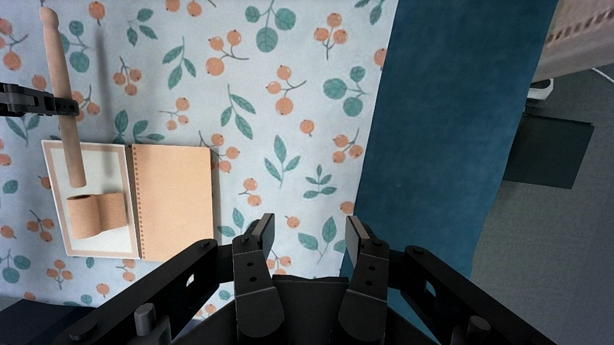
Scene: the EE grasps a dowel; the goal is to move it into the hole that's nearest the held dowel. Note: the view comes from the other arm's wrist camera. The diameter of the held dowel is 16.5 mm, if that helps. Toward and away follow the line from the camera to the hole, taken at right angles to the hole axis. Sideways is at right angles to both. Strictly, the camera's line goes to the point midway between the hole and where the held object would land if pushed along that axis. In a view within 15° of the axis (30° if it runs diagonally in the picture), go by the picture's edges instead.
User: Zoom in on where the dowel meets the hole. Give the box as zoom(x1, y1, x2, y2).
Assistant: zoom(40, 120, 140, 220)
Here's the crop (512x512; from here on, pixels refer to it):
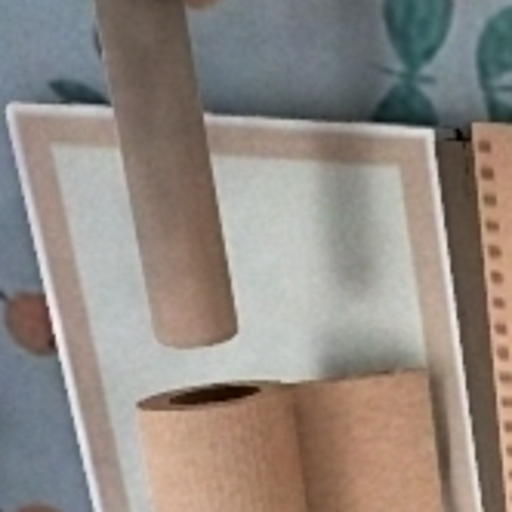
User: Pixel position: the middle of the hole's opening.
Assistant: (215, 395)
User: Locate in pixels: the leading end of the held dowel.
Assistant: (199, 346)
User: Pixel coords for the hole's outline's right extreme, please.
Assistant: (261, 389)
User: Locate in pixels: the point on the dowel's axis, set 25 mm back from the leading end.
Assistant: (185, 263)
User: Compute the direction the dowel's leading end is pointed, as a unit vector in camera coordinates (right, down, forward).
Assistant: [-0.06, 0.98, 0.20]
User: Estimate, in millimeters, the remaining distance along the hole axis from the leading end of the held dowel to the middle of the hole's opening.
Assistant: 15.4 mm
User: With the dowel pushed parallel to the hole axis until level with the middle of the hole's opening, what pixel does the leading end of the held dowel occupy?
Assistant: (207, 397)
